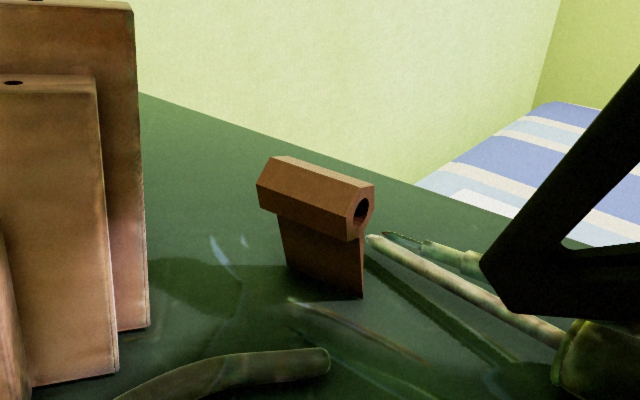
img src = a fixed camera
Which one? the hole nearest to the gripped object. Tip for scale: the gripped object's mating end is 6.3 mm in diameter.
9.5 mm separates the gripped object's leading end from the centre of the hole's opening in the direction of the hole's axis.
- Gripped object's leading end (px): [382, 232]
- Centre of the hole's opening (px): [361, 213]
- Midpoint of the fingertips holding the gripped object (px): [497, 281]
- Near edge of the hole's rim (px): [355, 210]
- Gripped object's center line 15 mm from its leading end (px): [434, 251]
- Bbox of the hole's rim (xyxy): [352, 198, 368, 228]
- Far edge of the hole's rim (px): [366, 215]
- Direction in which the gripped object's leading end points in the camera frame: [-0.83, -0.29, 0.48]
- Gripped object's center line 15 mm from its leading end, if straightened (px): [434, 252]
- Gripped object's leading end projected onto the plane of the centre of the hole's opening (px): [351, 221]
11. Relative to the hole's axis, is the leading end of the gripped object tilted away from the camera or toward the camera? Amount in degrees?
Away, 1 degree
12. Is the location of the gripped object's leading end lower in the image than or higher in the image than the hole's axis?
Lower
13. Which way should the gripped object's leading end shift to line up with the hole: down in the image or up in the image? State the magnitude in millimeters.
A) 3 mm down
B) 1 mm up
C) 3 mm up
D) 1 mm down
C
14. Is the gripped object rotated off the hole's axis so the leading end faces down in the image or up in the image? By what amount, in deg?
Down, 1 degree
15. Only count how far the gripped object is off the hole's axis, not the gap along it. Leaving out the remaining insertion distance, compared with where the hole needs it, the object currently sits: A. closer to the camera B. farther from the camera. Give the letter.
A
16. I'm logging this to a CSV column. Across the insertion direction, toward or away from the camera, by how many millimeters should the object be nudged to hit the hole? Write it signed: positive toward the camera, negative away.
-4
